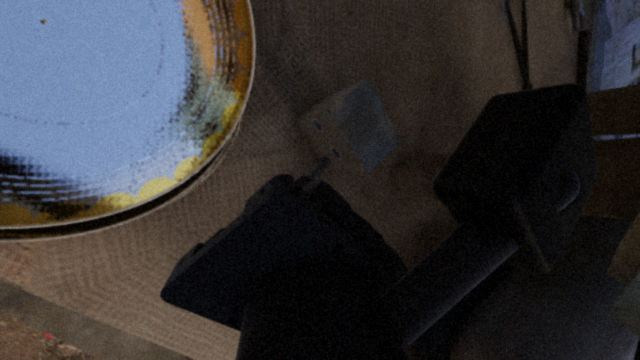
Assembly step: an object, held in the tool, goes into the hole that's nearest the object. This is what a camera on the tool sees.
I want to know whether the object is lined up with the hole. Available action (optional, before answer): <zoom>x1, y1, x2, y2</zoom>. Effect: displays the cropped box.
<zoom>270, 110, 370, 210</zoom>
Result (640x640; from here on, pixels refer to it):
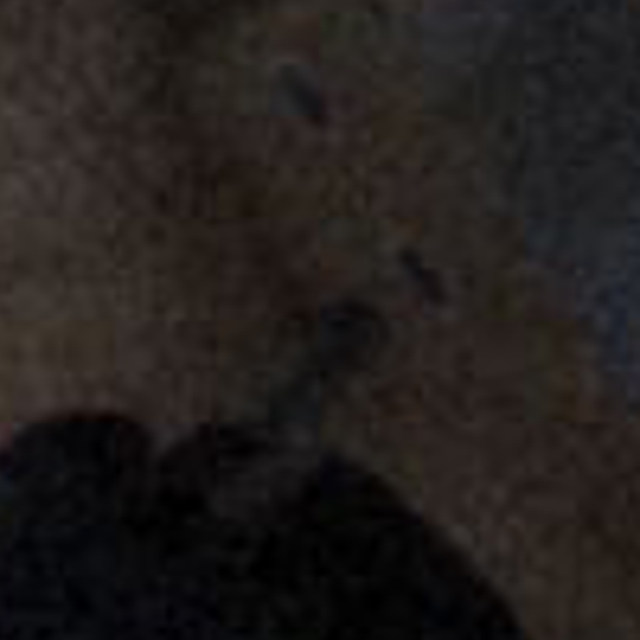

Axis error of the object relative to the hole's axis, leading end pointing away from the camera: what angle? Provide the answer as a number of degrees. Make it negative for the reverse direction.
9

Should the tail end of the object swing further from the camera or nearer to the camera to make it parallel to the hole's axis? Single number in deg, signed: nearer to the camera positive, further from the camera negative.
-9

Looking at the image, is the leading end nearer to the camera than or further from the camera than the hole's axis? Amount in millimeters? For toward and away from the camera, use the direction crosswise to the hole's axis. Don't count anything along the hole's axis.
Hard to tell from this view: somewhere between 4.0 mm nearer and 6.0 mm further. I'd look again from closer, or from another side.
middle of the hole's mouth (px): (421,277)
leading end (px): (369,317)
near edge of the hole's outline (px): (433,266)
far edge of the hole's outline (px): (410,286)
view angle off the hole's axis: 68 degrees
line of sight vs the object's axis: 62 degrees
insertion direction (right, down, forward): [0.72, -0.65, 0.24]
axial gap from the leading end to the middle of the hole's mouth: 8.9 mm
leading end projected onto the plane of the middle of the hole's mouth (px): (414,278)
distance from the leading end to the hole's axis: 2.3 mm
